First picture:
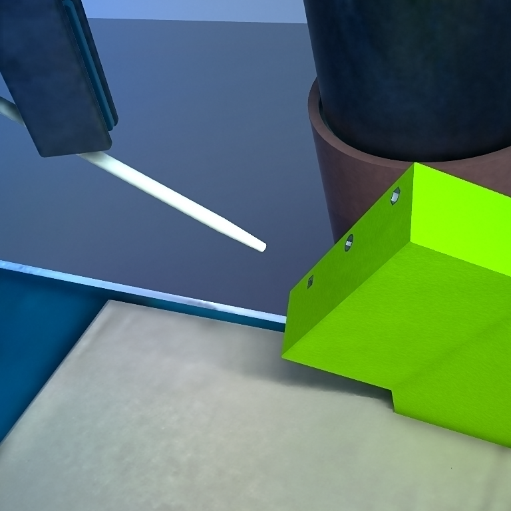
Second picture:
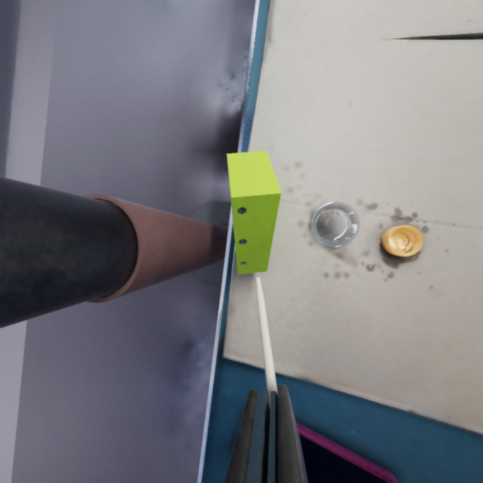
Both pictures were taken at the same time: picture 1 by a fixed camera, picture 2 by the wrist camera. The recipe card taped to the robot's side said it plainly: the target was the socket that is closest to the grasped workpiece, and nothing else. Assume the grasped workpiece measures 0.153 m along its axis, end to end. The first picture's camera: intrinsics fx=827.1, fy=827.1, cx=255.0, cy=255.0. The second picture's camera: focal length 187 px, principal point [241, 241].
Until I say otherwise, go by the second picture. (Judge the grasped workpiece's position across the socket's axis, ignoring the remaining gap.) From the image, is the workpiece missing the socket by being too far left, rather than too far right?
No
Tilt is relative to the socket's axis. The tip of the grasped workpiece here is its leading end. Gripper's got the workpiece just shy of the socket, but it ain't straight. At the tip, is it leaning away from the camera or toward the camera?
Away
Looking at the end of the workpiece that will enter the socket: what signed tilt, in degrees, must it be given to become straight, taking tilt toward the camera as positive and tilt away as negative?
13.0°
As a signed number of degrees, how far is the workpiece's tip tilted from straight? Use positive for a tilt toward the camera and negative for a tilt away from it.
-13.0°
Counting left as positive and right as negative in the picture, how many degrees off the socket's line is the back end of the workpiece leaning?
2.1°
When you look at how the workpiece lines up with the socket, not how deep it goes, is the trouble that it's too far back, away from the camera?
Yes
